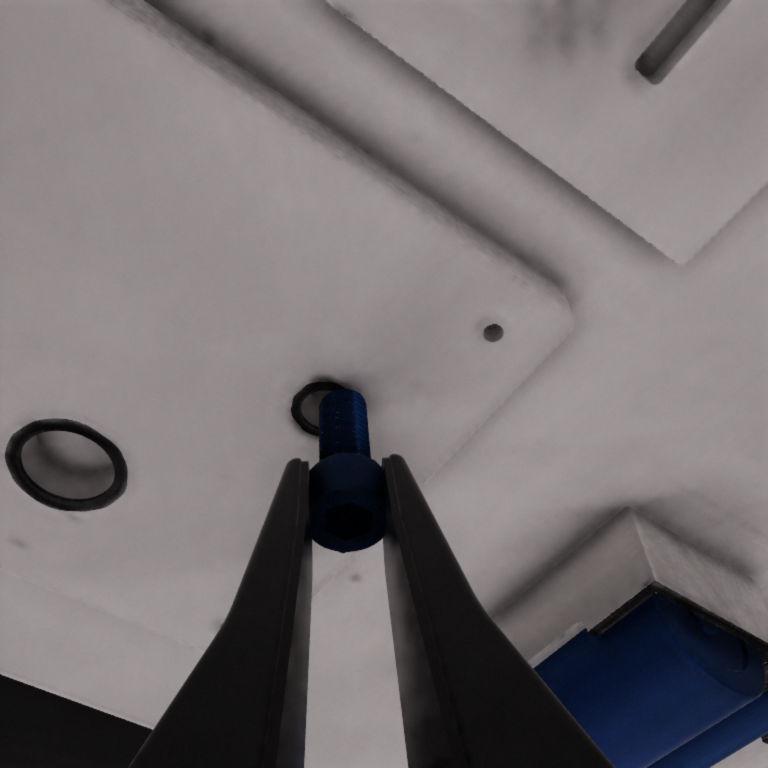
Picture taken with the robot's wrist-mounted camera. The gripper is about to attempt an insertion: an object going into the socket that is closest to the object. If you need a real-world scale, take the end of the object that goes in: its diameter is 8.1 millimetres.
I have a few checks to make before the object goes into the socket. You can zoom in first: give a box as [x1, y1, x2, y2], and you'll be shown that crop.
[240, 330, 470, 560]
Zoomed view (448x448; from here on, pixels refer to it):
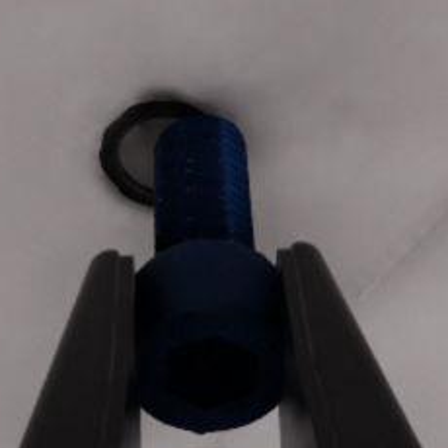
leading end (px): (200, 148)
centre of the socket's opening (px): (167, 157)
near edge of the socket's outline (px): (170, 117)
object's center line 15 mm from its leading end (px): (205, 257)
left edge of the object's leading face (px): (153, 146)
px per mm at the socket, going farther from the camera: 9.0
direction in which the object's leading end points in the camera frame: [-0.07, -0.56, 0.82]
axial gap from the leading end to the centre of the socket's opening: 2 mm
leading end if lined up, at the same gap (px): (166, 169)
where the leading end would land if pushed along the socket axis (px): (200, 136)
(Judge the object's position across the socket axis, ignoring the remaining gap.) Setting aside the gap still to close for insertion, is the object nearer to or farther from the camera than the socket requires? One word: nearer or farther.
nearer
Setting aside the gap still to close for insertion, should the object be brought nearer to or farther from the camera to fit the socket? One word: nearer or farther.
farther
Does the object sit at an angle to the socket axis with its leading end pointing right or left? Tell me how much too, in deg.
4° left
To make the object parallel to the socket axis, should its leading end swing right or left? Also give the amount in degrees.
4° right
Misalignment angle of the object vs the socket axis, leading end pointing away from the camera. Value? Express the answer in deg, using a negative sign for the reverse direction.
0
